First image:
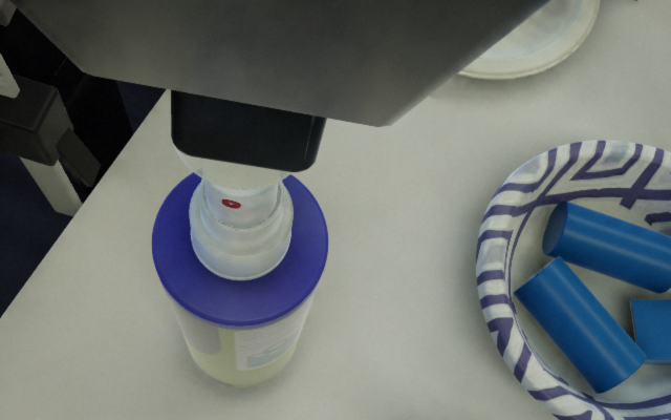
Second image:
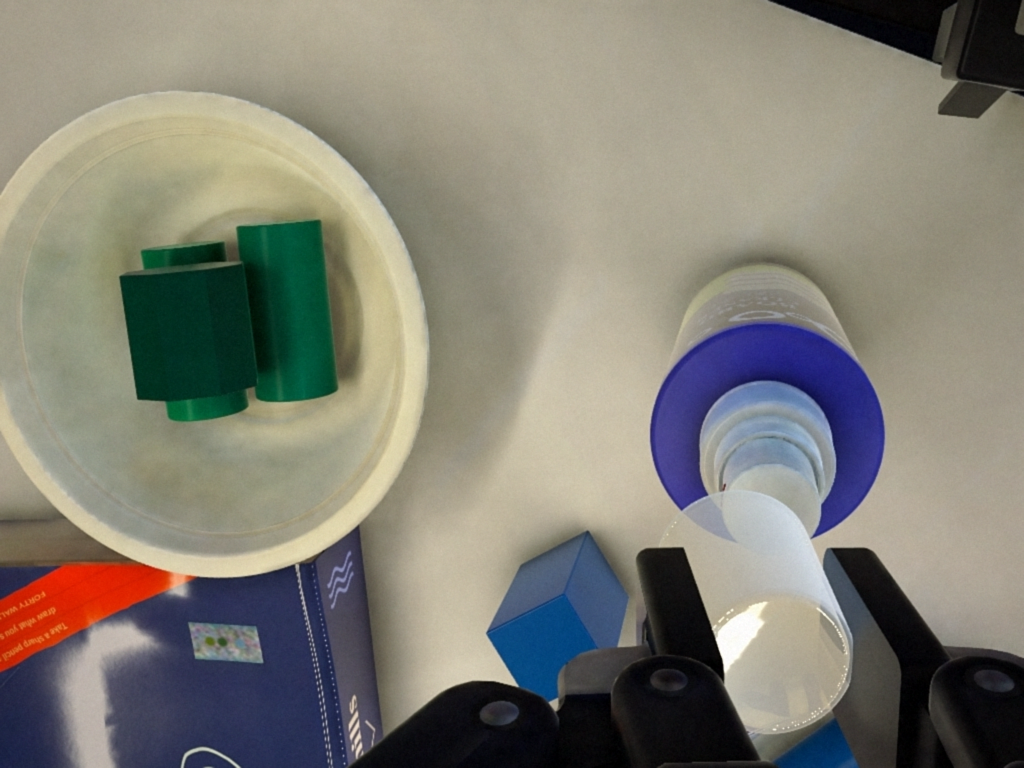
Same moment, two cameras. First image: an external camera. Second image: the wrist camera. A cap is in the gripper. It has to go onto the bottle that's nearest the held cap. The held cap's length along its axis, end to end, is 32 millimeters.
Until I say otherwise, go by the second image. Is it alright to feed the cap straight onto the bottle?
No. Tilt the cap's rear end 10° left and 5° closer to the camera, pivoting on its leading end. Move the cap 6.2 mm right. Then push it straight on.
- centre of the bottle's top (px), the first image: (241, 160)
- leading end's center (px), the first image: (239, 134)
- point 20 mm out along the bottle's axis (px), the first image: (240, 116)
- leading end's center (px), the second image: (733, 561)
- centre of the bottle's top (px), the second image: (771, 510)
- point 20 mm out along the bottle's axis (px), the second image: (773, 549)
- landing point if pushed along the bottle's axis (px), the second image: (735, 512)
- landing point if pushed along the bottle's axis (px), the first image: (240, 186)
